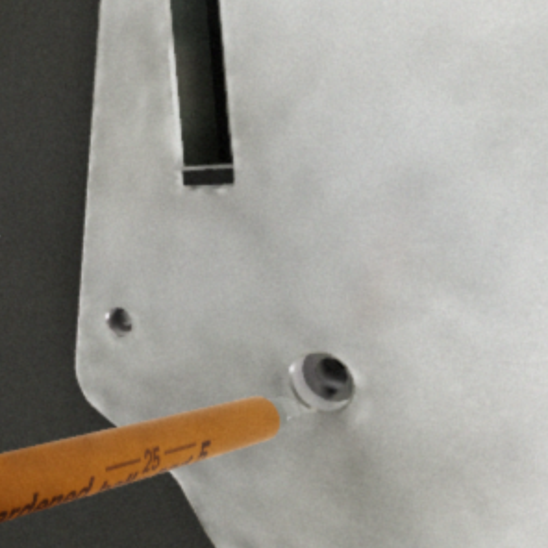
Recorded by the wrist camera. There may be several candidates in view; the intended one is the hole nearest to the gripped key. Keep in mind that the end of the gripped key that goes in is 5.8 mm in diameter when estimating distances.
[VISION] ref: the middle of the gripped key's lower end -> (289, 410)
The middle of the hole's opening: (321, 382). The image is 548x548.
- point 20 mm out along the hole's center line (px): (287, 412)
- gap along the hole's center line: 19 mm
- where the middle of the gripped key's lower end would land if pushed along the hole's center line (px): (321, 381)
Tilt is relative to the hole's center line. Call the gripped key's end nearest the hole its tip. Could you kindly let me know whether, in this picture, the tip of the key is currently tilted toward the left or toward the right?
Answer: The tip is tilted toward the right.
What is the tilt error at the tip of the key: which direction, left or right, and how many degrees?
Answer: Right, 8°
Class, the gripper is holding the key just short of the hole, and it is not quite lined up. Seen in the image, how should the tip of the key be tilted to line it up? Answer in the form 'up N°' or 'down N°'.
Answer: up 9°
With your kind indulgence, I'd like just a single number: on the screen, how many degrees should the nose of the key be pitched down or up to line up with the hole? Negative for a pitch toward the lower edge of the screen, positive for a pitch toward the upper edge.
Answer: +9°
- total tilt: 11°
